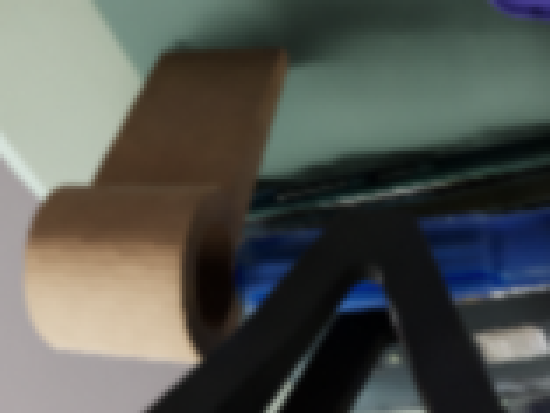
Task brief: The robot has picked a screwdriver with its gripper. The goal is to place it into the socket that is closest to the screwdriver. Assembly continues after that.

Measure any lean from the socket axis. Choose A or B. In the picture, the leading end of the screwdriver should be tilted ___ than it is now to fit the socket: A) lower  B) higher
B

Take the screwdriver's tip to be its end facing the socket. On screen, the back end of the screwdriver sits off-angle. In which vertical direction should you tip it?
Down

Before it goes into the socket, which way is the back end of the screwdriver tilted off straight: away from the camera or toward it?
The back end is tilted 5° away from the camera.

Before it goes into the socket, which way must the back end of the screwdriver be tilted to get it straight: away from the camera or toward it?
The back end must be tilted 5° toward the camera.

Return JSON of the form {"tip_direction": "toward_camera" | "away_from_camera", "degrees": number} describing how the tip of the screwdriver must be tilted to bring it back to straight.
{"tip_direction": "away_from_camera", "degrees": 5}

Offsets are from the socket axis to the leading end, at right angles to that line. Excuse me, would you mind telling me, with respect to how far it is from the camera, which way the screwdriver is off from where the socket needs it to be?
Too far from the camera

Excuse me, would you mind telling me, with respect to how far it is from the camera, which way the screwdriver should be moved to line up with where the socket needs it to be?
Nearer the camera
